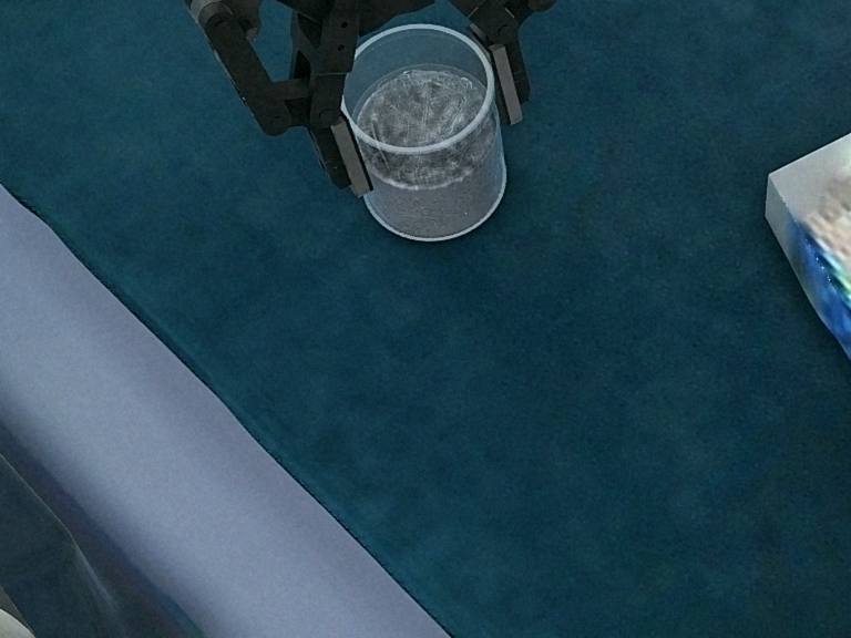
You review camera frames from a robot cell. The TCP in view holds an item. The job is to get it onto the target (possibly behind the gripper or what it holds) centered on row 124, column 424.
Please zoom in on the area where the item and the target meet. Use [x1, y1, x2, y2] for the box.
[290, 0, 550, 260]
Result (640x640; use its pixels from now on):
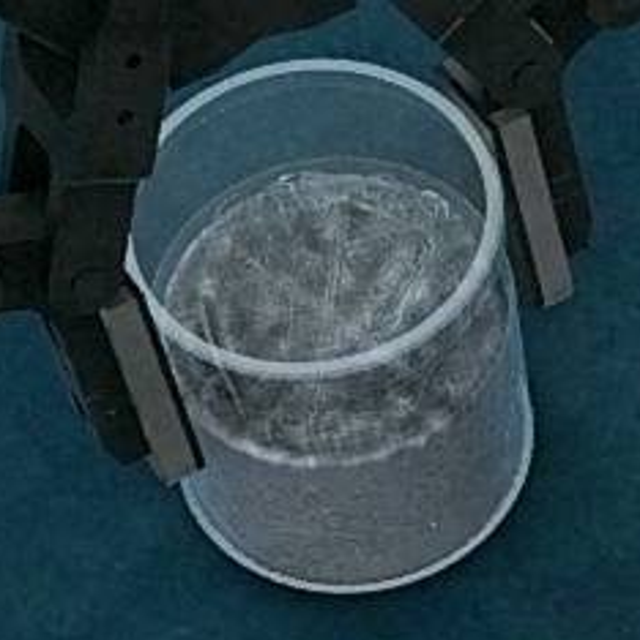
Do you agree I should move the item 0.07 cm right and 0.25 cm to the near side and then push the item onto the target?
Yes. It's already straight, so go ahead.
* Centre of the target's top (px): [330, 307]
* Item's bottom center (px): [312, 240]
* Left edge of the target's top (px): [146, 341]
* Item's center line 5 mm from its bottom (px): [309, 221]
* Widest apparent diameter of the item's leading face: 386 px
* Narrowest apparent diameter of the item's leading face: 314 px
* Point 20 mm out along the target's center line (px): [316, 235]
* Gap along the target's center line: 1.53 cm
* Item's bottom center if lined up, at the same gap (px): [320, 252]
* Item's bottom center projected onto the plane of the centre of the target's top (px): [322, 294]
